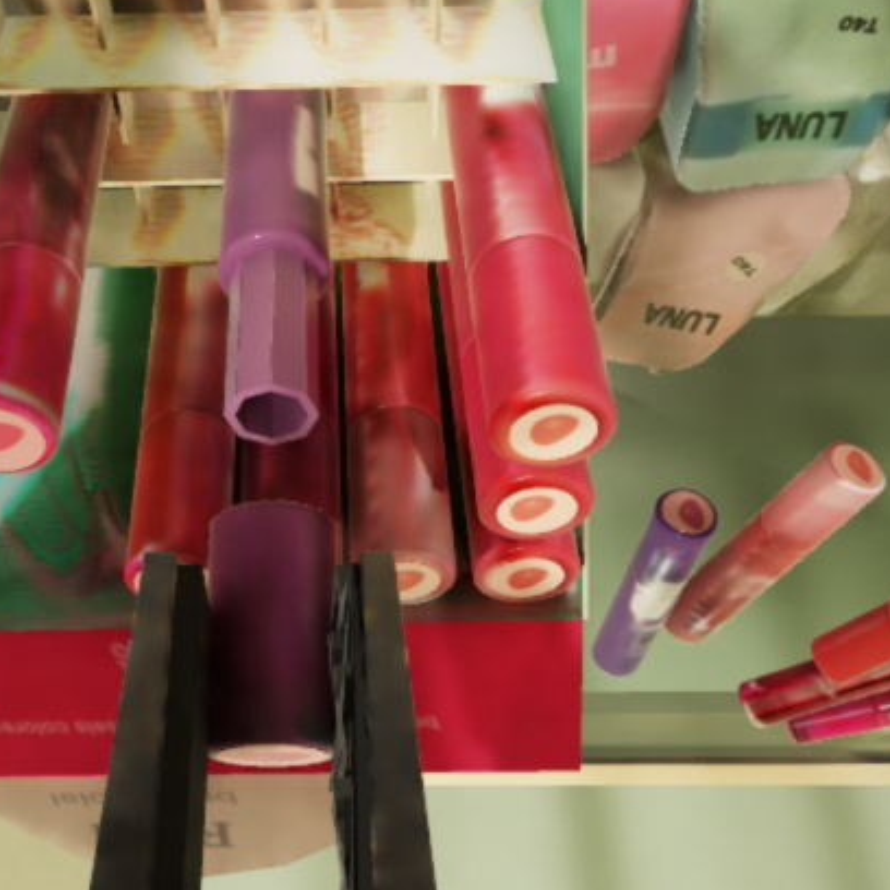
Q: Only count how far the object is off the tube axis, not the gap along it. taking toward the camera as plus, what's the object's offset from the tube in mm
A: -6.4 mm

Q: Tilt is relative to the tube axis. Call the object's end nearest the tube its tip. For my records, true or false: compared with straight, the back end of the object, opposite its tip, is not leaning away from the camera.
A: False

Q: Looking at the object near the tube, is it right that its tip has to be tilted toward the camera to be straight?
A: No
